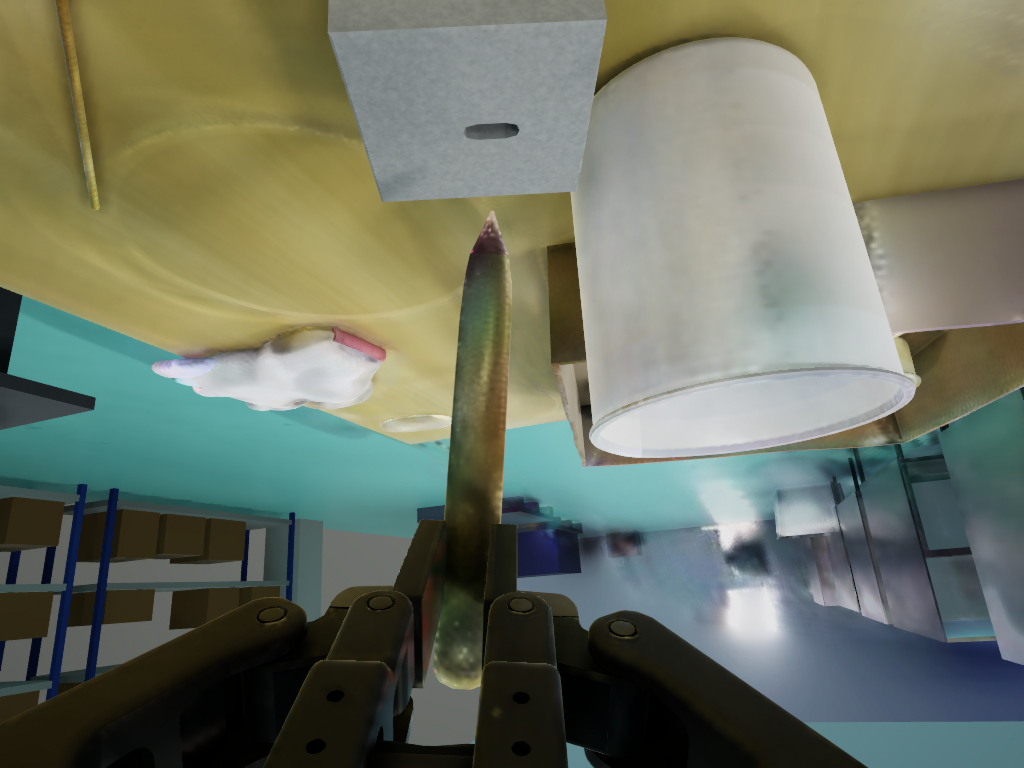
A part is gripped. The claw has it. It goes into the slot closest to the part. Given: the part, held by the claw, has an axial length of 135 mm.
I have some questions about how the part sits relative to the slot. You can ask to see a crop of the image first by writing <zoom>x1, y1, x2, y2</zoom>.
<zoom>350, 70, 630, 350</zoom>
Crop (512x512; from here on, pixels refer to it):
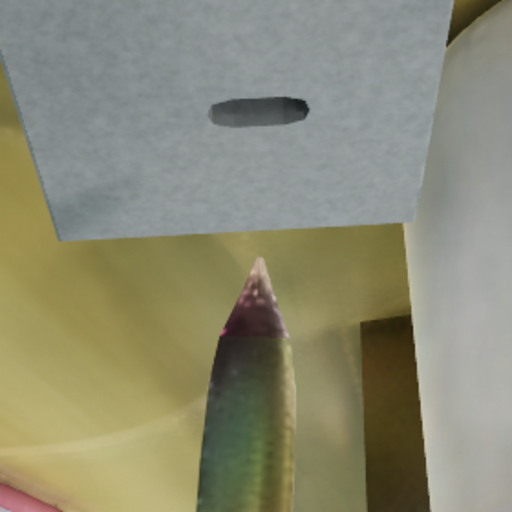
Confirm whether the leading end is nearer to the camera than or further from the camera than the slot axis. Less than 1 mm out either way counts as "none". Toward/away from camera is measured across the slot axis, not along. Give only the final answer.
none
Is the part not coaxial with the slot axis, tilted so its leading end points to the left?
No
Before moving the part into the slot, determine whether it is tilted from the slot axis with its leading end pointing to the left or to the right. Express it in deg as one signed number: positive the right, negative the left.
7
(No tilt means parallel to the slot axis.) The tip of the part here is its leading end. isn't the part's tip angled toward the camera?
yes
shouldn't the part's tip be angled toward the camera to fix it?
no
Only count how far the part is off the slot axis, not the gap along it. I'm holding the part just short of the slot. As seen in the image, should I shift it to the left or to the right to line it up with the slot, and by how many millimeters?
To the right, 1.5 mm
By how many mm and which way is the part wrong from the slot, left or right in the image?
1.5 mm left
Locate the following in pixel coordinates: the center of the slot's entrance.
(258, 112)
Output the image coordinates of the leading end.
(260, 257)
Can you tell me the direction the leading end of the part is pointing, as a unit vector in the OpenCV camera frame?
[0.05, -0.96, 0.26]
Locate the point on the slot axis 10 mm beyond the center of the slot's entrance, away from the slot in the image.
(262, 159)
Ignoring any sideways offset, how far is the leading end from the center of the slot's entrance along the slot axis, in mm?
29.7 mm
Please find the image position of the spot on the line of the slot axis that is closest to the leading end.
(268, 257)
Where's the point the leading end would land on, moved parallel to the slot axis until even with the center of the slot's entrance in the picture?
(250, 112)
